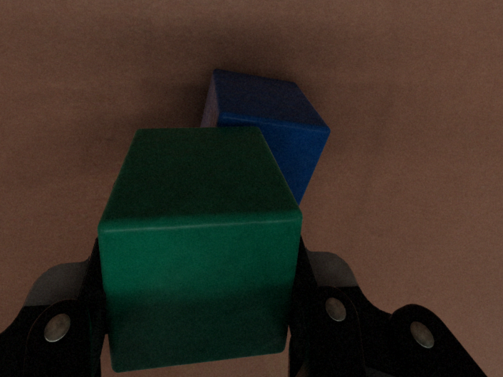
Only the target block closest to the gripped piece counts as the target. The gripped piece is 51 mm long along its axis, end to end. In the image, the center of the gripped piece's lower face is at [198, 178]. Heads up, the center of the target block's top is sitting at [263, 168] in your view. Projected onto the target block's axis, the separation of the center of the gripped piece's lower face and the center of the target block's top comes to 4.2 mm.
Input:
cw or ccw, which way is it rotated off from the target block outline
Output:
ccw
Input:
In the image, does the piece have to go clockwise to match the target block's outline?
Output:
Yes.
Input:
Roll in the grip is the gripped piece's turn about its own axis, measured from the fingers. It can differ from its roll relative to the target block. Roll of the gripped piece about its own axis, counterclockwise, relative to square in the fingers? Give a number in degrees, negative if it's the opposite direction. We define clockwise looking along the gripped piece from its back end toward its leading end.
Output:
3
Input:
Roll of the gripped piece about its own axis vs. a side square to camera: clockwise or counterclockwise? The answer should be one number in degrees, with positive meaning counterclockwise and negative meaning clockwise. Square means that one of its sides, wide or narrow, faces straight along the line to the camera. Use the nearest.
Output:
-3
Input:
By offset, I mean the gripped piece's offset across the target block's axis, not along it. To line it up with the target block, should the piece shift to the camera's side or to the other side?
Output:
the other side
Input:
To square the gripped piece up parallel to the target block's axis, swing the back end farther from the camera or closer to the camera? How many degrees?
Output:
7° farther
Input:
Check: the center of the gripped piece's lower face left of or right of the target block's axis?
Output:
left
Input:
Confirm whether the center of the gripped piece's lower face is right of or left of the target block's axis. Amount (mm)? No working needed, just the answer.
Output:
28.6 mm left
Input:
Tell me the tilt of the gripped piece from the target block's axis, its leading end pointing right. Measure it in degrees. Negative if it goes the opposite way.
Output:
-2
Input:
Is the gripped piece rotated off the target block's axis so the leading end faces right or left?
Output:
left
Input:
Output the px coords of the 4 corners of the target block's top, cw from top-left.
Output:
[220, 114], [333, 130], [298, 212], [198, 203]
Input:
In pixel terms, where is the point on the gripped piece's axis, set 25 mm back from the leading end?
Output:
[200, 223]
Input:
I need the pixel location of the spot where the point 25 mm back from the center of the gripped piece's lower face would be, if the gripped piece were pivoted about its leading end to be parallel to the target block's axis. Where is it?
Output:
[198, 231]
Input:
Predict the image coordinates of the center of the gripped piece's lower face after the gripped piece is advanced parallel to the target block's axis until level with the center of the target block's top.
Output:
[198, 171]
